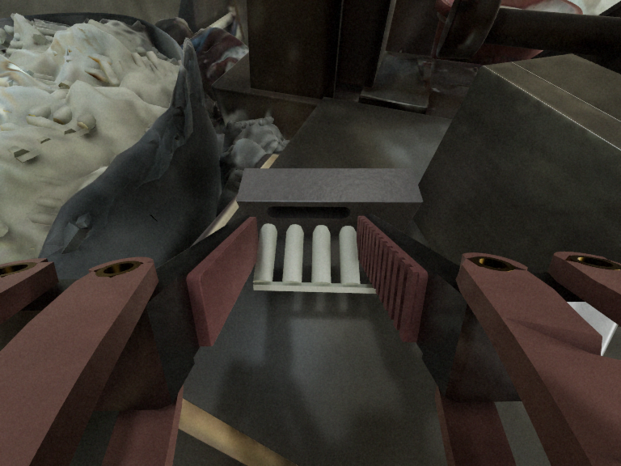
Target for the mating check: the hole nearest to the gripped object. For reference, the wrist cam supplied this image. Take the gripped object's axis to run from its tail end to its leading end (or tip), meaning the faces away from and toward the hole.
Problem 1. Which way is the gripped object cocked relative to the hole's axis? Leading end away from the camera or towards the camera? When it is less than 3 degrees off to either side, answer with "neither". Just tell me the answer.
Towards
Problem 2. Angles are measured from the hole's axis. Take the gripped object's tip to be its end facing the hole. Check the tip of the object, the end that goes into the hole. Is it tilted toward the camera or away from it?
Toward the camera
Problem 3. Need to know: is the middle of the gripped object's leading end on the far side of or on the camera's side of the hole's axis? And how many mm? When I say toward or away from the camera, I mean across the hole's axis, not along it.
Camera's side, 14.2 mm
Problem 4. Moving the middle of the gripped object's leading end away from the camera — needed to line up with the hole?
Yes
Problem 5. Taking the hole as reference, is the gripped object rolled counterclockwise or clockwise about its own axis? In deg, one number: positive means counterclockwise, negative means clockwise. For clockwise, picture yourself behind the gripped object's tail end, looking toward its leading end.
-2
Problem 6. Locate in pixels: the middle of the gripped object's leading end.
[308, 227]
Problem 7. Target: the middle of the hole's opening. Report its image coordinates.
[308, 212]
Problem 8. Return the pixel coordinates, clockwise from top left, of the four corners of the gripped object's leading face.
[260, 222], [356, 225], [353, 231], [263, 229]
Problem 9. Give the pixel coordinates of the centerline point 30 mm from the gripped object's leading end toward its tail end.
[306, 288]
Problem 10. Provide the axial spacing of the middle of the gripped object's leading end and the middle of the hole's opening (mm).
20.0 mm
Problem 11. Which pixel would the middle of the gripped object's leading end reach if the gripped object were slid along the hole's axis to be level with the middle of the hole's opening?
[309, 196]
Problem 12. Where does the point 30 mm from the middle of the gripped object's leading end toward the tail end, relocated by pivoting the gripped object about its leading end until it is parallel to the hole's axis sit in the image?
[306, 286]
